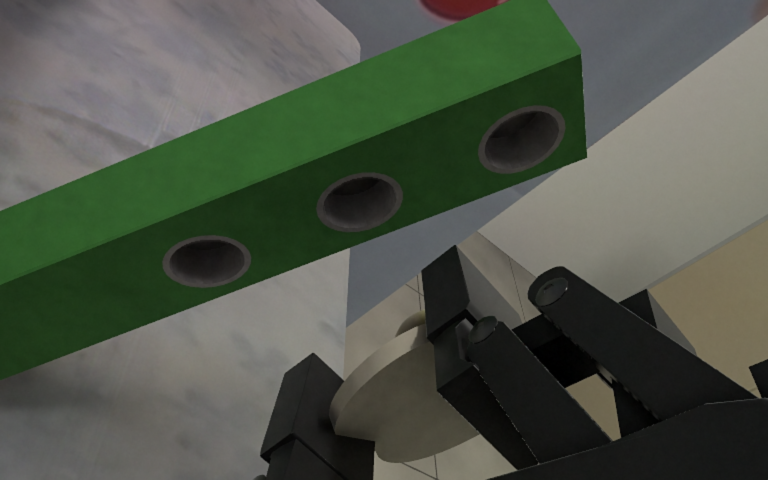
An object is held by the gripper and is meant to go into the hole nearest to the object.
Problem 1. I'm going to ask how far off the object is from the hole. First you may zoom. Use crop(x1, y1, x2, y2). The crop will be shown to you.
crop(270, 120, 510, 360)
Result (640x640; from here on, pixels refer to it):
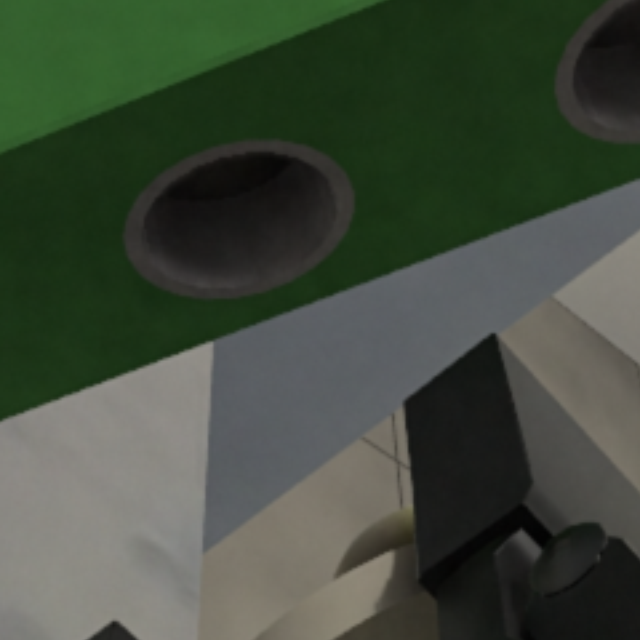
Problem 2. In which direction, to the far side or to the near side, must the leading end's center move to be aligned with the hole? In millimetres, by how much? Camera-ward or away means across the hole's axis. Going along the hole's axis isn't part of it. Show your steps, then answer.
Leading end at (400, 533), hole at (240, 223)
Gap along the axis ≈ 25.3 mm
Pushed straight in, it lands at (317, 260)
Its miss has a component of 56.8 px to the far side
Scale that way ≈ 8.25 px/mm
Offset = 56.8 / 8.25 = 6.9 mm
=> near side, 6.9 mm
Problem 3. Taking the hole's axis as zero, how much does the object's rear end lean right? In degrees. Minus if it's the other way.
8
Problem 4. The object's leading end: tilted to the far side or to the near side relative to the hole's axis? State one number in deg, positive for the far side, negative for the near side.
0
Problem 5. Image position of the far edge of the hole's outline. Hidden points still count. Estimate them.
(259, 282)
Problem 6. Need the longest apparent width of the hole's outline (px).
201 px
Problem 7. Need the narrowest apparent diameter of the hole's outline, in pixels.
130 px
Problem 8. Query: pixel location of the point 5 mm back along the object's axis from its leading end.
(429, 592)
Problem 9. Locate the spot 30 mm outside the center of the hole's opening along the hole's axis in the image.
(333, 566)
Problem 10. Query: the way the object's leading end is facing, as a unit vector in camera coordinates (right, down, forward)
[-0.36, -0.72, 0.59]
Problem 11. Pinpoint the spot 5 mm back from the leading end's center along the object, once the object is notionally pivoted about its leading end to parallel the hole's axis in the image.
(419, 595)
